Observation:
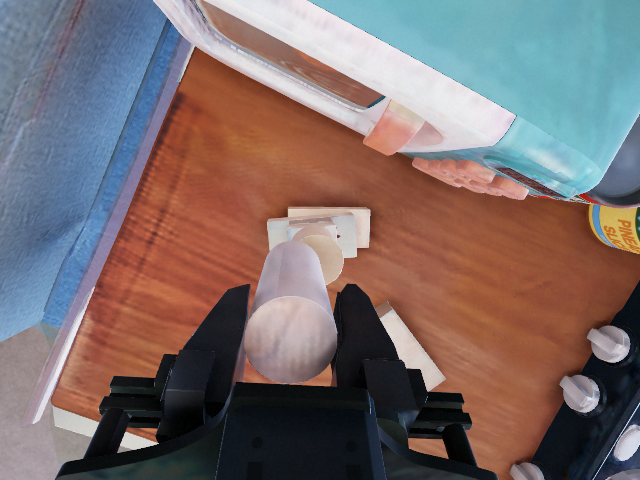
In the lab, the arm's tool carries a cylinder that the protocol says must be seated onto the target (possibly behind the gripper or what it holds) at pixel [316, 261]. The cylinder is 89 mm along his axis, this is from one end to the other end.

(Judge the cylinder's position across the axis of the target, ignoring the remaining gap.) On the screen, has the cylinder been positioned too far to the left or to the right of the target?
It has been positioned too far to the left.
